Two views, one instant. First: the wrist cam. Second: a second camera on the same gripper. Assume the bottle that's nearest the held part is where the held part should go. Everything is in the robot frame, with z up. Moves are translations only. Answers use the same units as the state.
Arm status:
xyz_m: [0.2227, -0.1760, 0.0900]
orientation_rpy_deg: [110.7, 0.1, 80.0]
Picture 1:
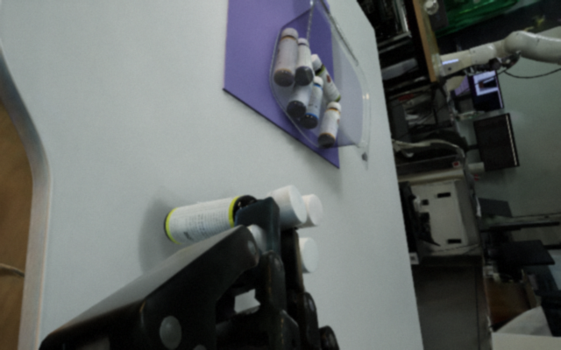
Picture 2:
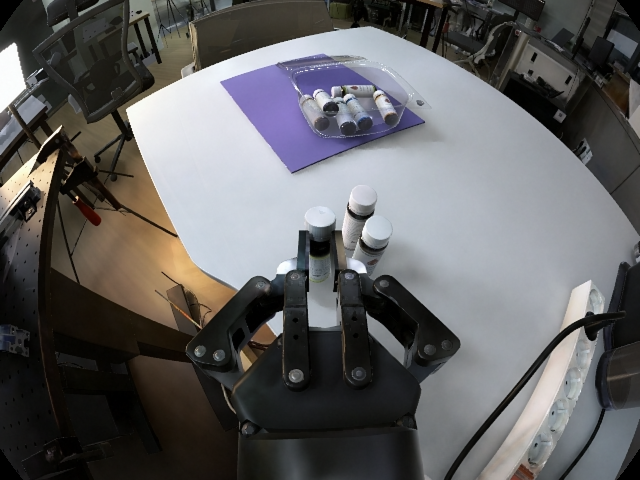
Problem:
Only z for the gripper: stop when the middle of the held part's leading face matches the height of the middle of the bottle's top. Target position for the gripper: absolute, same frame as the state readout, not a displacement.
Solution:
[0.2227, -0.1760, 0.0819]

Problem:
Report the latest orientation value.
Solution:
[110.7, 0.1, 80.0]

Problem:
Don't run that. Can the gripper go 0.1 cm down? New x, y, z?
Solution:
[0.2227, -0.1760, 0.0890]
